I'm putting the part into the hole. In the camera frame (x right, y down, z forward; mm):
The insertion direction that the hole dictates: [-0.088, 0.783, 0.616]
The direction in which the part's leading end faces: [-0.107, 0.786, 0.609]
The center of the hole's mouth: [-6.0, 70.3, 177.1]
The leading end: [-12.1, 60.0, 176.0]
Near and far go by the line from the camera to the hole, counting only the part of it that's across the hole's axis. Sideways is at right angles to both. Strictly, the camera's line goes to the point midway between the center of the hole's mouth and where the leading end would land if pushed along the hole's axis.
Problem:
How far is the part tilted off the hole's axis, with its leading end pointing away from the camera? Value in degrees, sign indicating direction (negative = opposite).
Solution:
0
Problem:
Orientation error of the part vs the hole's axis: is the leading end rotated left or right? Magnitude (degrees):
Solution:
1° left
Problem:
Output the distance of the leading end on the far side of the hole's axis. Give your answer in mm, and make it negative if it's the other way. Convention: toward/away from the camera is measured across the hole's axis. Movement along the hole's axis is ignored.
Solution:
5.2
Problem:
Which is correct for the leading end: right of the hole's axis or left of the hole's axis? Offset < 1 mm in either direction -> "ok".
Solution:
Left
